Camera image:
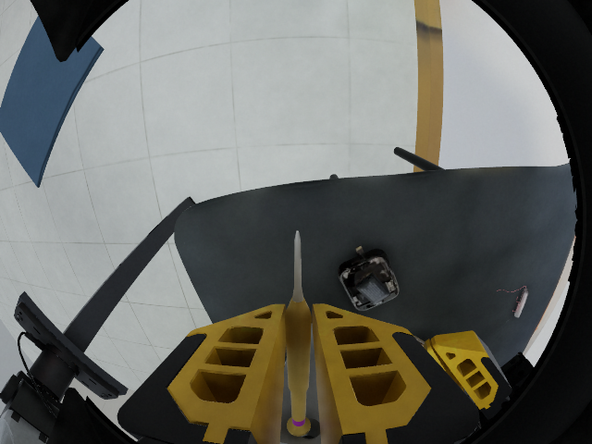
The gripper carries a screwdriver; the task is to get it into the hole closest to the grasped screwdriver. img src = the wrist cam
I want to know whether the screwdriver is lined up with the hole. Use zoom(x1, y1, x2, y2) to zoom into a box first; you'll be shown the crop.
zoom(260, 344, 360, 444)
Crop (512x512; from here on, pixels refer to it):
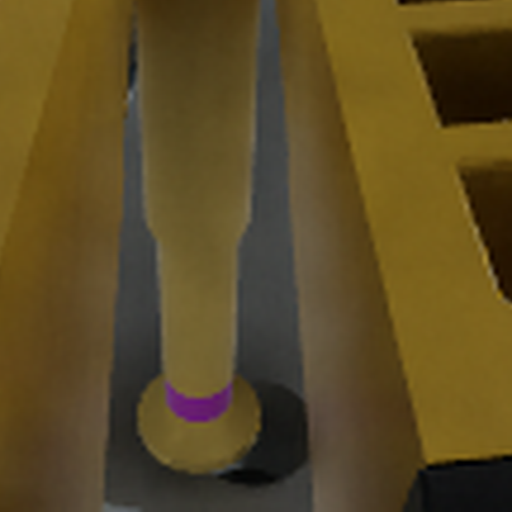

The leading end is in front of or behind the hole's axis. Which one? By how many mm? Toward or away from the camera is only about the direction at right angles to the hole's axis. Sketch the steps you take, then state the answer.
Leading end at [199, 425], hole at [253, 432]
Gap along the axis ≈ 3.5 mm
Pushed straight in, it lands at [199, 435]
Its miss has a component of 3.8 px toward the viewer
Scale that way ≈ 7.18 px/mm
Offset = 3.8 / 7.18 = 0.5 mm
So: in front, 0.5 mm

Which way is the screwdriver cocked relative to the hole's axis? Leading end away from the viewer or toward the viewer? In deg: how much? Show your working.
Leading end at [199, 425]
50 mm back along its center line: [197, 207]
If it were straight, that would be at [196, 241]
The difference has a component of 35.4 px away from the viewer
At about 9.21 px/mm, that's 35.4 / 9.21 = 3.8 mm
Its back end leans asin(3.8 / 50) = 4° that way, so its leading end points toward the viewer
So: toward, 4°
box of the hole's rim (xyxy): [190, 379, 316, 486]
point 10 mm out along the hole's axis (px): [255, 404]
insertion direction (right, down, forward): [0.01, 0.91, 0.42]
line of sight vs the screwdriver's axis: 25°
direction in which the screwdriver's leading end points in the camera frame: [0.01, 0.94, 0.35]
